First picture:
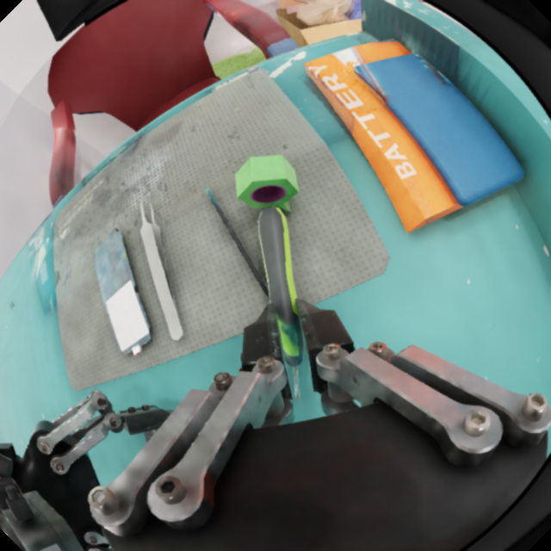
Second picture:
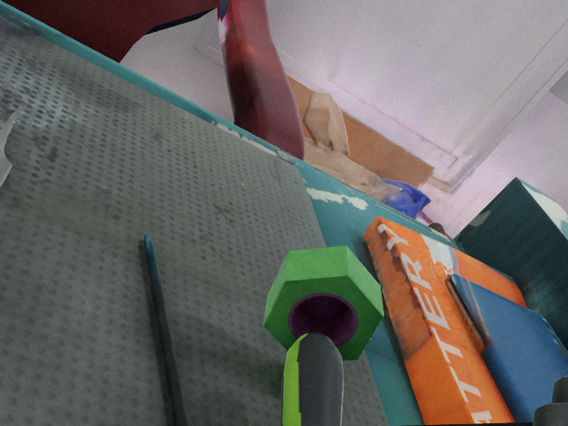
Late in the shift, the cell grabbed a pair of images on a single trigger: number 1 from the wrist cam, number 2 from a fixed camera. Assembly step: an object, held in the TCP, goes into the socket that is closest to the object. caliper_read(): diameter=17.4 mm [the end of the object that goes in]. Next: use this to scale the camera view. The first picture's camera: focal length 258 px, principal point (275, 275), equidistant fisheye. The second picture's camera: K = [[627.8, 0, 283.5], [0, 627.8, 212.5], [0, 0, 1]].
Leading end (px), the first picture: (270, 210)
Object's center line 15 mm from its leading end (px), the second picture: (313, 380)
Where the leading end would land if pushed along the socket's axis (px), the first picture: (268, 197)
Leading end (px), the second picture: (314, 345)
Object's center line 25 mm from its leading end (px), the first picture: (276, 248)
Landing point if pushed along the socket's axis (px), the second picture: (314, 327)
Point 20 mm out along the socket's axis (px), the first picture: (272, 223)
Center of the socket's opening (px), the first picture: (268, 194)
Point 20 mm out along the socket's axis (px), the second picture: (322, 364)
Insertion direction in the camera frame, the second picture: [0.06, -0.46, 0.89]
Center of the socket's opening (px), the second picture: (322, 321)
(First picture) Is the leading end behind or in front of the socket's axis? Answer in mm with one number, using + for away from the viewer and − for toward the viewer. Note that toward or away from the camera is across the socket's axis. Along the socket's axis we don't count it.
3.5
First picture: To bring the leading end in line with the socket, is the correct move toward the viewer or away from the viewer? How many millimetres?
3.5 mm toward
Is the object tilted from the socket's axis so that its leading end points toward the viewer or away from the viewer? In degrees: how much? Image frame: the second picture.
1° toward
